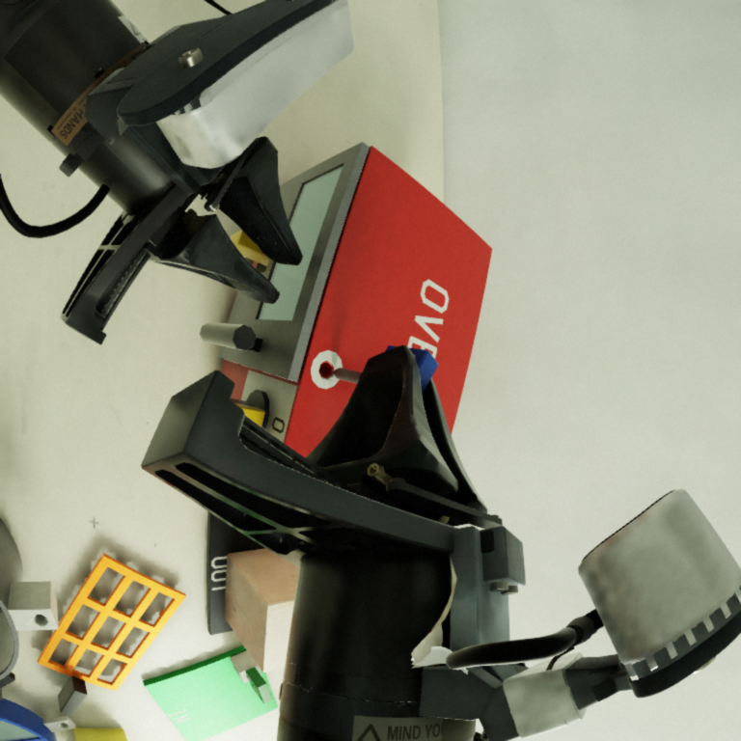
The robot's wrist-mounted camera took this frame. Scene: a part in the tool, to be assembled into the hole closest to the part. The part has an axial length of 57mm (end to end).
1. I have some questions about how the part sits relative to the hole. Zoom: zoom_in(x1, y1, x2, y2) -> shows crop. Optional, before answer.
zoom_in(280, 320, 380, 420)
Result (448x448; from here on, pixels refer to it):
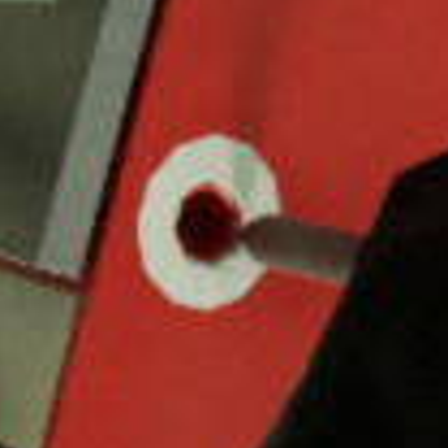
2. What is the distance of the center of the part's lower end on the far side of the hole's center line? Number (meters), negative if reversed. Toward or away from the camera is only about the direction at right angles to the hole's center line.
0.0036
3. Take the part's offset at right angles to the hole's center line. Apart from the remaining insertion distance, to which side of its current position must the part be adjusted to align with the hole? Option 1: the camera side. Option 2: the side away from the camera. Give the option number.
1
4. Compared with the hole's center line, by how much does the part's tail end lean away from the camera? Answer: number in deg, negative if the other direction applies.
0
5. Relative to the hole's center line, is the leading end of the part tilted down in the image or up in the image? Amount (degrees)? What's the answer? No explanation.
0°
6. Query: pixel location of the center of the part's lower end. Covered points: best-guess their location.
(243, 233)
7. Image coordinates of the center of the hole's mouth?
(211, 222)
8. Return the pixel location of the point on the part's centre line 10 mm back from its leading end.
(294, 245)
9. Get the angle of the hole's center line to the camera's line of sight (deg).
36
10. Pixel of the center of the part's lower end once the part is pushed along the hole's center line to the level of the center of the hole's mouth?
(234, 231)
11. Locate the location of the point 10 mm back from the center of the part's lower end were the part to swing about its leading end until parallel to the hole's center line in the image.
(294, 245)
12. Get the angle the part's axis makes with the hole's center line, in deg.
0
